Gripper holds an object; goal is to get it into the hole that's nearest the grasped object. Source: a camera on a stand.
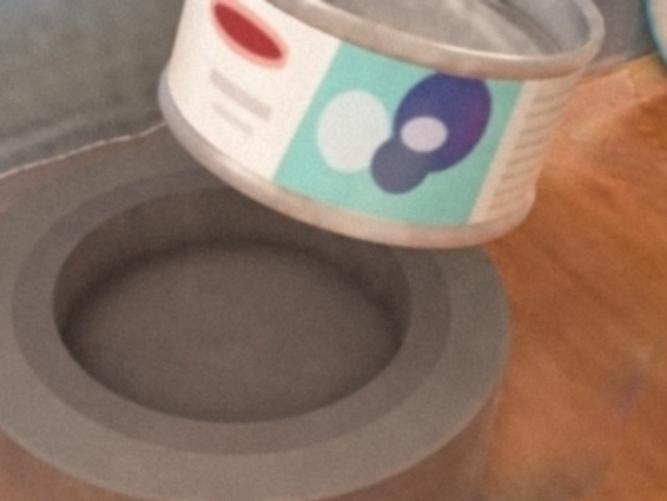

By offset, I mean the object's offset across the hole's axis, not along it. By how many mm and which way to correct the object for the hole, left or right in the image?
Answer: 19 mm left

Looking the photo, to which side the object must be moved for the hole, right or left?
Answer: Left

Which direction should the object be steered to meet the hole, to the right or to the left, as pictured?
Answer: It should be steered to the left.

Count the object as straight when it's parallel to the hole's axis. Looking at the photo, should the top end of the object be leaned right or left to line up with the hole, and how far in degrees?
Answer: Left, 13°

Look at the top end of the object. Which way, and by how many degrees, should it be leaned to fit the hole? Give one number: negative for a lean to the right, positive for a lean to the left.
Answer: +13°

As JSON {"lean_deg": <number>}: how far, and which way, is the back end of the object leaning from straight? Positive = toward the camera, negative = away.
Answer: {"lean_deg": -8}

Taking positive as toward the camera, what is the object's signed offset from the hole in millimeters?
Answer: +2 mm

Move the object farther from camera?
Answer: Yes

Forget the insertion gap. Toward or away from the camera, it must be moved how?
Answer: Away from the camera
